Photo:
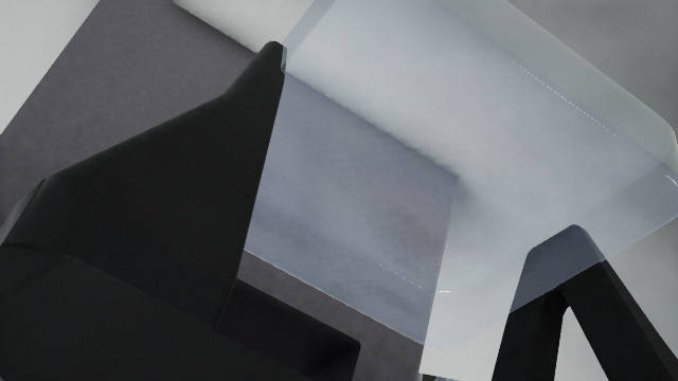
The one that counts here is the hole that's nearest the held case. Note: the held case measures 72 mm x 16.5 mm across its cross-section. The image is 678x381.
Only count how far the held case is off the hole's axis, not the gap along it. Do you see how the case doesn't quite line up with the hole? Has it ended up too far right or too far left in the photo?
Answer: It's ended up too far right.
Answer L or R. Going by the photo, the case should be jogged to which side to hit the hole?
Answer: L
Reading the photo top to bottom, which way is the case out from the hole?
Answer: Toward the top
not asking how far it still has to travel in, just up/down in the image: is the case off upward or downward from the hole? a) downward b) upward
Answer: b
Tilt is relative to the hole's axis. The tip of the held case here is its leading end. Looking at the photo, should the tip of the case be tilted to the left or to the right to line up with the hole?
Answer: To the right.
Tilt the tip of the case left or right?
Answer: Right
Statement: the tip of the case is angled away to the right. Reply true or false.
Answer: false
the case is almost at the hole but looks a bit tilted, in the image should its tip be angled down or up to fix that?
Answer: its tip should be angled up.
